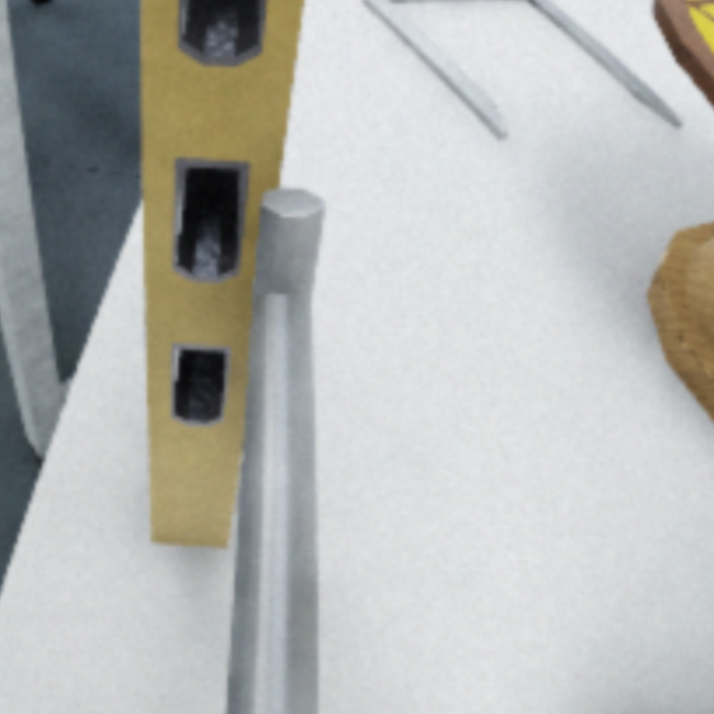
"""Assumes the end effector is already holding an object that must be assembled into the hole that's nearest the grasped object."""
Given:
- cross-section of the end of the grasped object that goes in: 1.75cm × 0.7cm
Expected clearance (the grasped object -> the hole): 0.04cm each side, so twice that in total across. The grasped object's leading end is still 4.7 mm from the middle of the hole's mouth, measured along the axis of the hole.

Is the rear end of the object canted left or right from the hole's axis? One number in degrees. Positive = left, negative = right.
1
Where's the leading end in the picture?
(285, 249)
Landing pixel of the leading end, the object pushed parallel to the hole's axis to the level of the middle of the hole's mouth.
(285, 224)
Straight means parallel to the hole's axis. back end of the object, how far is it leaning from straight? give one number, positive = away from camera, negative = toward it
-12°
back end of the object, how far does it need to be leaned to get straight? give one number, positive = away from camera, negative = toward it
+12°
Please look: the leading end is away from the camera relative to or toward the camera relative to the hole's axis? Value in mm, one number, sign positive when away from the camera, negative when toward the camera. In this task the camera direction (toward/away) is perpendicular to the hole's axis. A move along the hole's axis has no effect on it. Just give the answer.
-1
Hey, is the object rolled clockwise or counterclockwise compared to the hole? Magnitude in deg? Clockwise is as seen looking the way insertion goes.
1° counterclockwise
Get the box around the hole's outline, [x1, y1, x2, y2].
[176, 166, 244, 276]
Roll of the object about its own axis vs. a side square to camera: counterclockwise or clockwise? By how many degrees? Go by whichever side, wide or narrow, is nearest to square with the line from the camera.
5° clockwise
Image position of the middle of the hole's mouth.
(208, 224)
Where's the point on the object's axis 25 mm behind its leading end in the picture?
(284, 381)
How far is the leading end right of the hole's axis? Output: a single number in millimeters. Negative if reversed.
9
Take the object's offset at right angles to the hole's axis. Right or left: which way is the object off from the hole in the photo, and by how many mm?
Right, 9 mm
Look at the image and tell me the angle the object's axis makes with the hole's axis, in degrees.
12
